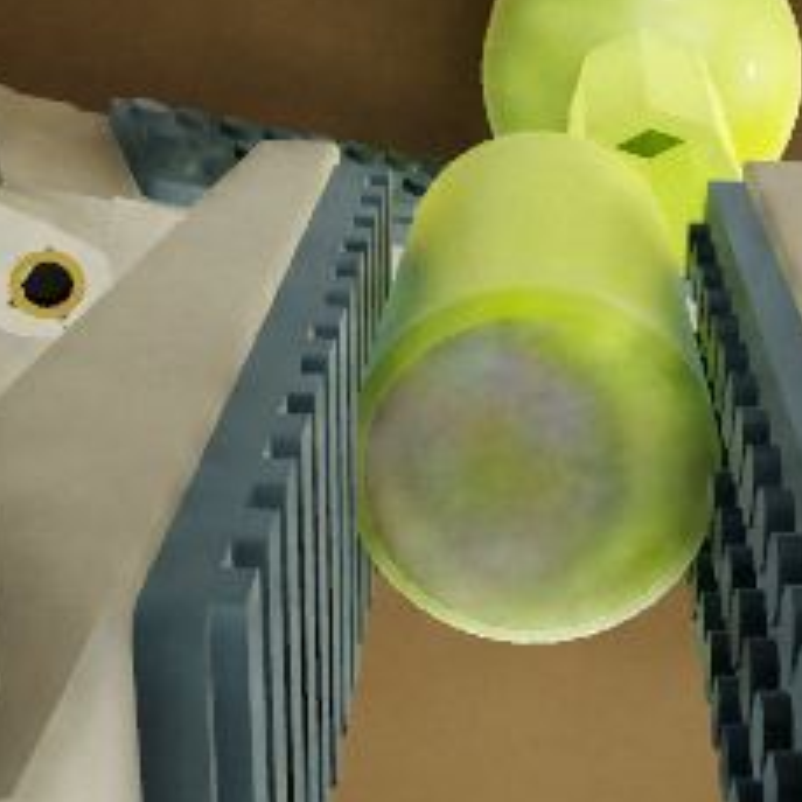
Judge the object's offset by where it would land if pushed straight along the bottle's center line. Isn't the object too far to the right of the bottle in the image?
No
